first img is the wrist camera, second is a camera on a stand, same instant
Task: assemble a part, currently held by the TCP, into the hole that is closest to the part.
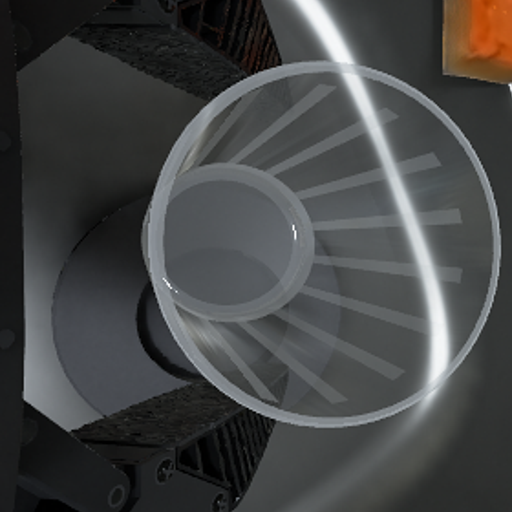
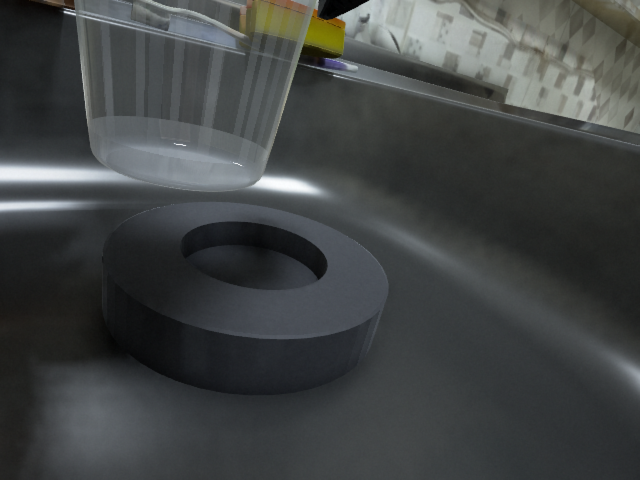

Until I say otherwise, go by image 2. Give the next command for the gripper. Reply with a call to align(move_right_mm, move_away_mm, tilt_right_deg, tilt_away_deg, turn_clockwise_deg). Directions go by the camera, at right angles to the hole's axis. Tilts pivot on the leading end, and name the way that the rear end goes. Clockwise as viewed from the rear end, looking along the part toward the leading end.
align(34.8, 2.9, -1, 0, 0)
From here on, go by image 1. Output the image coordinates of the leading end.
(229,243)
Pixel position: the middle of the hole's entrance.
(218,316)
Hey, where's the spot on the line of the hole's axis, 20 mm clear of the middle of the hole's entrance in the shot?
(229,320)
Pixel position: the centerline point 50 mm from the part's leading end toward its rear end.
(264,245)
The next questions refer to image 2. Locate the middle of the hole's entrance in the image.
(256,250)
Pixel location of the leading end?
(182,167)
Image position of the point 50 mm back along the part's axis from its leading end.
(196,28)
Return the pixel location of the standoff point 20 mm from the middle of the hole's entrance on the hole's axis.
(263,210)
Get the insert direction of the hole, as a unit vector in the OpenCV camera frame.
[-0.22, 0.90, 0.38]
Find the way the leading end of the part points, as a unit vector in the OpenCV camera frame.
[-0.23, 0.90, 0.37]
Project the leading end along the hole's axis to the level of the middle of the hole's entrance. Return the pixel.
(175,243)
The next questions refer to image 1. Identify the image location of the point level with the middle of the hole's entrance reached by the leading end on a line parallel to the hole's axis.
(211,243)
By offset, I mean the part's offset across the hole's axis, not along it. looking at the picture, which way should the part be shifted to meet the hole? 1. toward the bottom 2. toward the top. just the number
1
